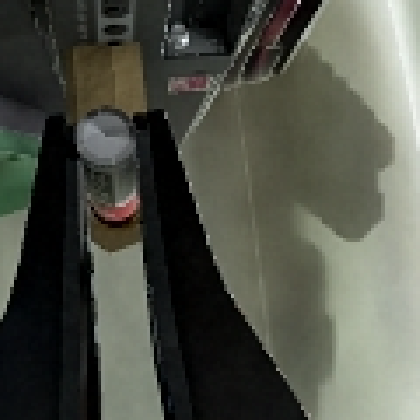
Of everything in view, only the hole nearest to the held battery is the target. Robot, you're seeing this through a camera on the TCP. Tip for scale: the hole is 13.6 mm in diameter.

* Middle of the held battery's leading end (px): (115,199)
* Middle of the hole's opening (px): (117,200)
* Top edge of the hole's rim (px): (117,168)
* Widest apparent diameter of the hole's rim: 63 px
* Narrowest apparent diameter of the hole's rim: 62 px
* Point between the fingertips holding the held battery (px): (106,127)
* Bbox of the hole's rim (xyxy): [86, 169, 149, 231]
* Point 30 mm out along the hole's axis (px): (120,200)
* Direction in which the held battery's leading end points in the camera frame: [-0.04, 0.24, 0.97]
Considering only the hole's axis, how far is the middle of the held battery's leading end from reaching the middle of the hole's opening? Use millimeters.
Unclear when looking along the axis: probably 0 to 14 mm. A look from the side would settle it.
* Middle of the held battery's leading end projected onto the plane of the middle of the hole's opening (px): (115,199)
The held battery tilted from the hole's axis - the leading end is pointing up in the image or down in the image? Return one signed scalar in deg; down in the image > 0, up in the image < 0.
13.3
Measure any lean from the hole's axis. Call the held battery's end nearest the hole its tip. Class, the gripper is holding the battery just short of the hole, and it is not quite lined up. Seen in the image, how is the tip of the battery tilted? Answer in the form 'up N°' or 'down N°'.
down 13.3°
